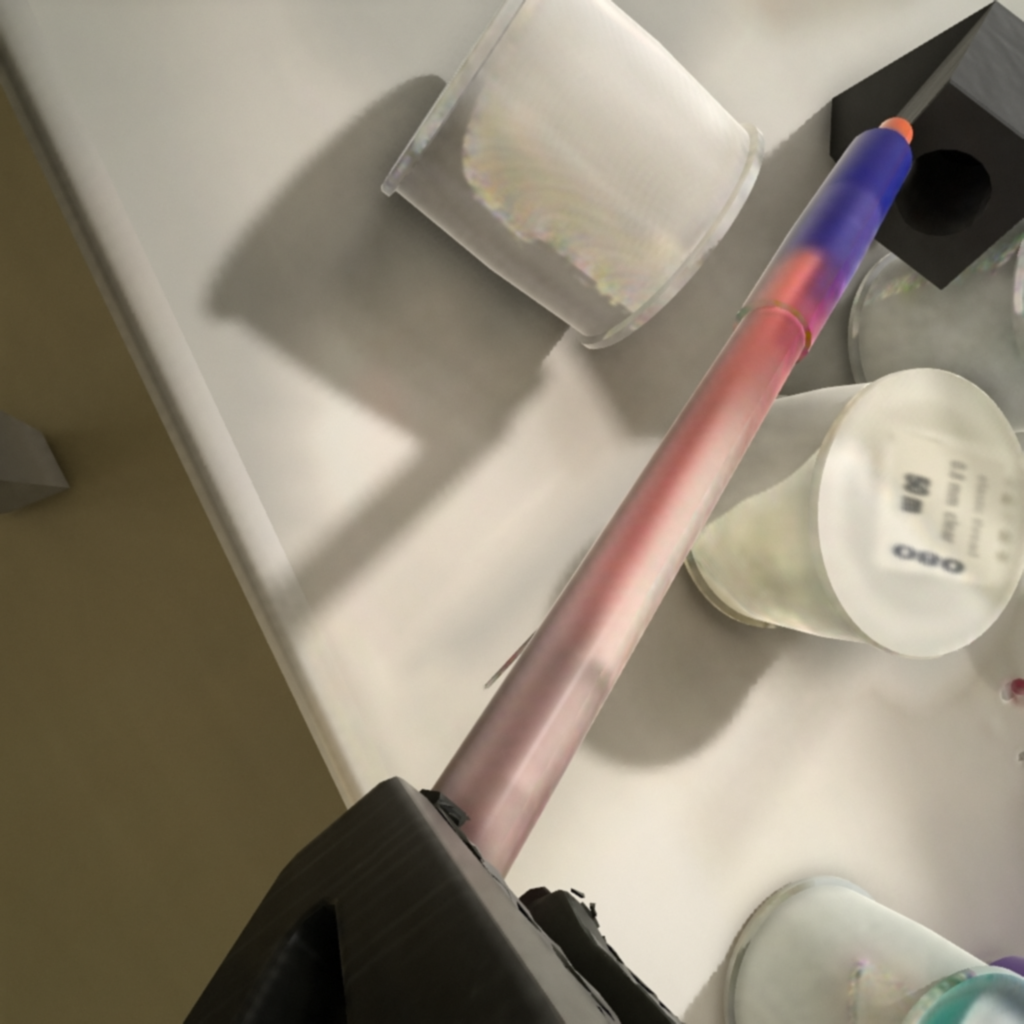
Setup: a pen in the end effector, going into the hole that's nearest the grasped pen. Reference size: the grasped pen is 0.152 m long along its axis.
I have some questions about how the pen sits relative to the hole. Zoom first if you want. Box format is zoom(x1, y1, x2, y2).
zoom(654, 0, 1024, 370)
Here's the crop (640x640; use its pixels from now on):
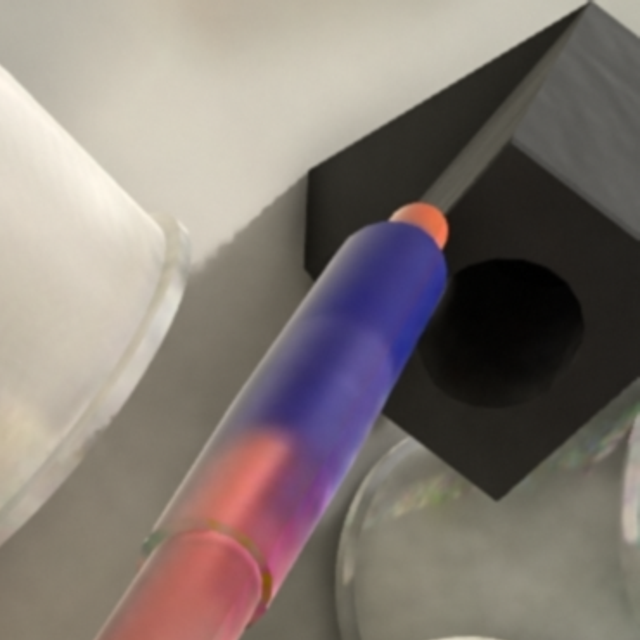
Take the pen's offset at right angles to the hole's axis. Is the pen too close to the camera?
Yes.
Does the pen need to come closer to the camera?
No.
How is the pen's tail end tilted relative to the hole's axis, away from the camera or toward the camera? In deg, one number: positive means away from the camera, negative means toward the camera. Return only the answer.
-1
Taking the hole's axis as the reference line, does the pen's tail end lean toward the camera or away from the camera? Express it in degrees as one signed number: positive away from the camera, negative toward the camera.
-1
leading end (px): (419, 227)
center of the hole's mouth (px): (497, 335)
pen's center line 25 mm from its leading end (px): (349, 342)
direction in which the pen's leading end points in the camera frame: [0.49, -0.65, 0.58]
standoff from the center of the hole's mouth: 9.2 mm
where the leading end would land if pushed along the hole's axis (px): (443, 189)
